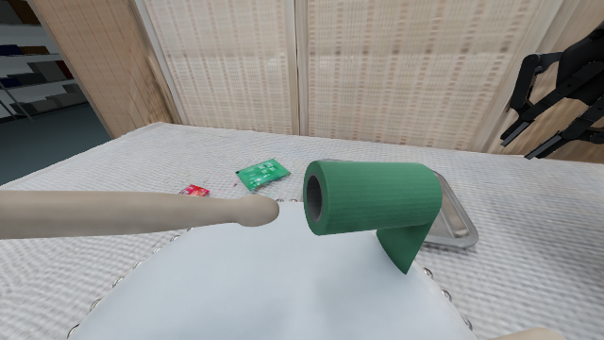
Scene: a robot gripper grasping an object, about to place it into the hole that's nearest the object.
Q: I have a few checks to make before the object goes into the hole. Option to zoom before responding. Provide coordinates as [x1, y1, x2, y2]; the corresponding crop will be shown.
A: [150, 90, 390, 330]
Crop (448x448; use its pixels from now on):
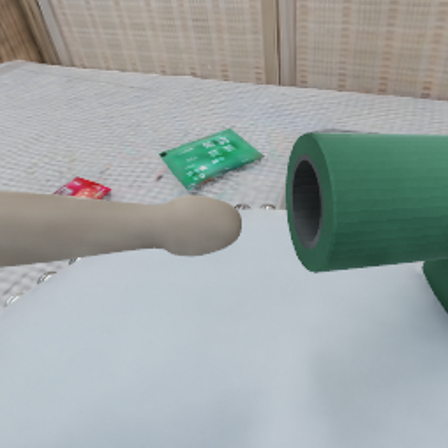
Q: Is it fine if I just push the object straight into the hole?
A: Not yet. Tilt the object's rear end 2.5 degrees toward the bottom of the picture, pivoting on its leading end. Move the object 4.5 mm toward the top of the picture and 8.0 mm to the near side. Then push it straight in.
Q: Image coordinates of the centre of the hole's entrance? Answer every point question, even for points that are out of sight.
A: (305, 201)
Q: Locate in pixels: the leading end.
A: (241, 224)
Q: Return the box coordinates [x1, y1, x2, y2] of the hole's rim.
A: [292, 160, 320, 243]
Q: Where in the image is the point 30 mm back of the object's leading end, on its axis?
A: (100, 226)
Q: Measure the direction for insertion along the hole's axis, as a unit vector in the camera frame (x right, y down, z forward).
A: [0.96, 0.00, 0.28]
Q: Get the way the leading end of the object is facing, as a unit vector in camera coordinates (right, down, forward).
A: [0.97, 0.03, 0.24]
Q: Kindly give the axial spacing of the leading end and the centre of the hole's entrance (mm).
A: 13.1 mm
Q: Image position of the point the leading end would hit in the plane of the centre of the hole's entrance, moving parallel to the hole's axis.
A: (295, 221)
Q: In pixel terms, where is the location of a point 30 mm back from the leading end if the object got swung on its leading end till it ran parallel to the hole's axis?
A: (98, 233)
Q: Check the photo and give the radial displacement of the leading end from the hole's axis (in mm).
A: 9.2 mm
